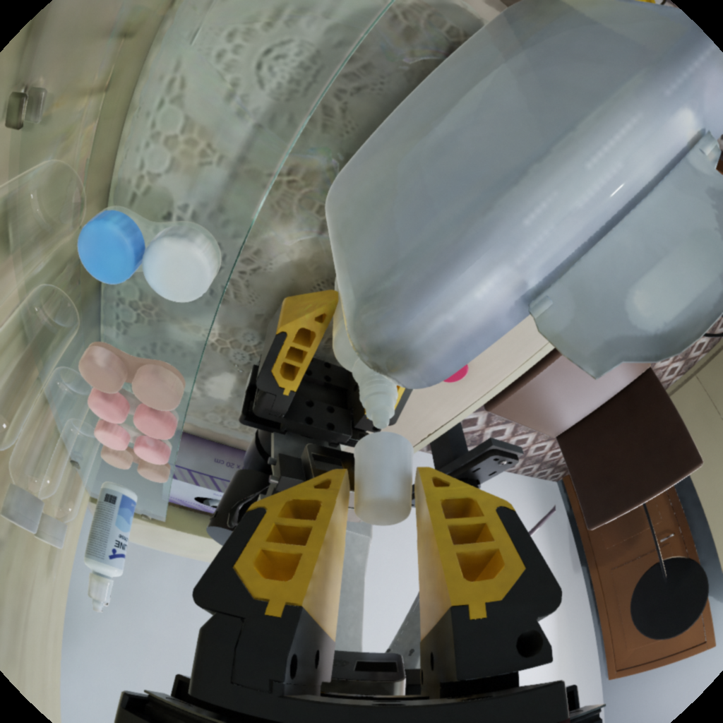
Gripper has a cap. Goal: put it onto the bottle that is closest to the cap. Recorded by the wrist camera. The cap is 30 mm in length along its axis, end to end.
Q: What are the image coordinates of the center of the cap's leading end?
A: (383, 452)
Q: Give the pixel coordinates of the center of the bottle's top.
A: (381, 425)
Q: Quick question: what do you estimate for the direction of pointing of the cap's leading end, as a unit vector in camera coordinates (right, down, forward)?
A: [0.06, -0.52, 0.85]
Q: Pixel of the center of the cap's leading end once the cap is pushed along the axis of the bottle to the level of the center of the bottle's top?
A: (381, 426)
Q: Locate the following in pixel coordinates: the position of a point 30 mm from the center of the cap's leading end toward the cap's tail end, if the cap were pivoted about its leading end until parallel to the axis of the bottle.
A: (390, 521)
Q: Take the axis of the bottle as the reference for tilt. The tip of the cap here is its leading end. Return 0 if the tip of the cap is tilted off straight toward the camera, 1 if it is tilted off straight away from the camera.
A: 1
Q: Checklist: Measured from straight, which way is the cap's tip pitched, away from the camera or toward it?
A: The tip is pitched 15.8° away from the camera.
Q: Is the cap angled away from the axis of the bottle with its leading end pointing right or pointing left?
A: right
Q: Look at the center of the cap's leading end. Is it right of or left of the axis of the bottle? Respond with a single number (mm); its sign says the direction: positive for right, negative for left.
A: -0.2
